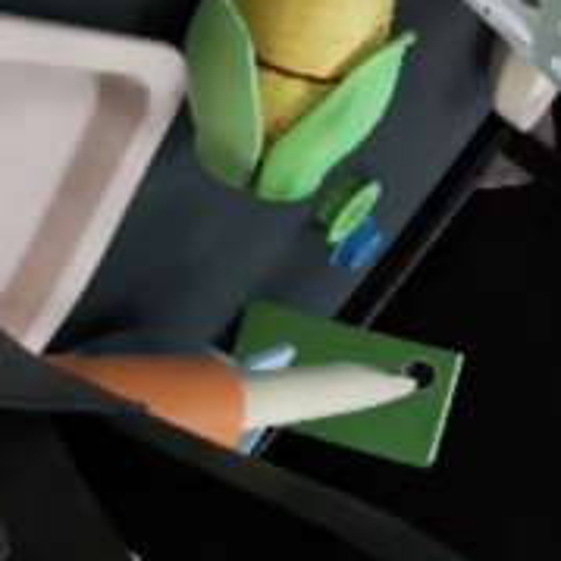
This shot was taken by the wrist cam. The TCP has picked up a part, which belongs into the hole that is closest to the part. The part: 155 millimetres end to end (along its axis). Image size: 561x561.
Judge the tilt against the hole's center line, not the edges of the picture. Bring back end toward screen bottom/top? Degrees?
Toward screen top, 4°

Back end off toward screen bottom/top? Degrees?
Toward screen bottom, 4°

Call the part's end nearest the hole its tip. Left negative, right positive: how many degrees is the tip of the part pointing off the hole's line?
22°

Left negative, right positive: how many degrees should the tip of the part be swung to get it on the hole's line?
-22°

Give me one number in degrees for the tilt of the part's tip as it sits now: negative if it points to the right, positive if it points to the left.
-22°

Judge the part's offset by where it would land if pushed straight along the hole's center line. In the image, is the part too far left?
No

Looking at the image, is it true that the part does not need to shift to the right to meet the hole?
Yes

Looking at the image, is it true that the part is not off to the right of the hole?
No
